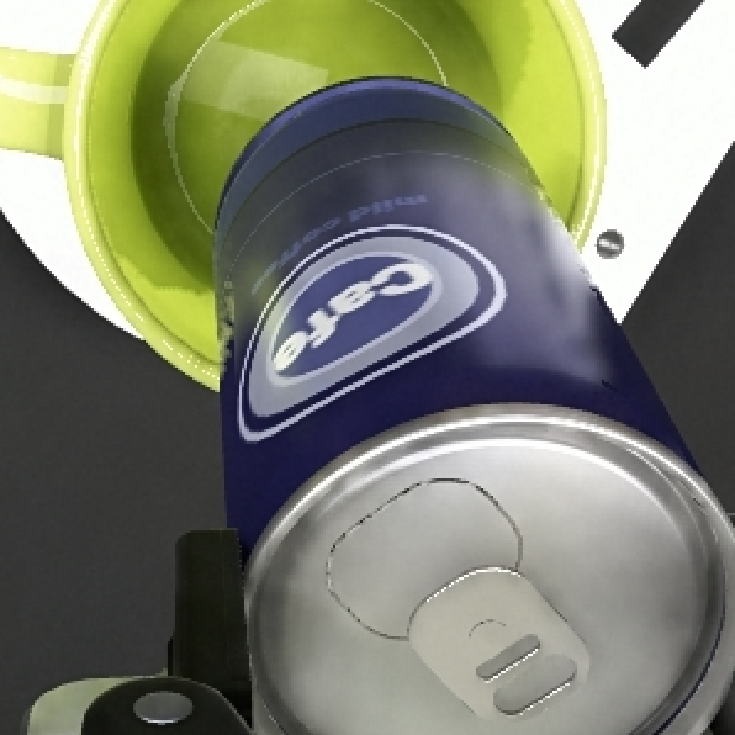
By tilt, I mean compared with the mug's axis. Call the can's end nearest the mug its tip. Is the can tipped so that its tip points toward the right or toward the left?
Its tip points toward the left.
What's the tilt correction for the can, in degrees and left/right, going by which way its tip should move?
3° right
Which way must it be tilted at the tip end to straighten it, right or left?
right
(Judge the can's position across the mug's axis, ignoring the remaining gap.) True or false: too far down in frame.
True
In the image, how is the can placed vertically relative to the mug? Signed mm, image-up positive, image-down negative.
-13 mm
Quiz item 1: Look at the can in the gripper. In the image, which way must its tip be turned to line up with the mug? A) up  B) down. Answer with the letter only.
B
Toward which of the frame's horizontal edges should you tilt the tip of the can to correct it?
Toward the bottom edge
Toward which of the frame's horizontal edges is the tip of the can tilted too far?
Toward the top edge
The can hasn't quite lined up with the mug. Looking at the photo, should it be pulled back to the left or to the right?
It should be pulled back to the left.
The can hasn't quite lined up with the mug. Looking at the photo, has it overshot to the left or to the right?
It has overshot to the right.
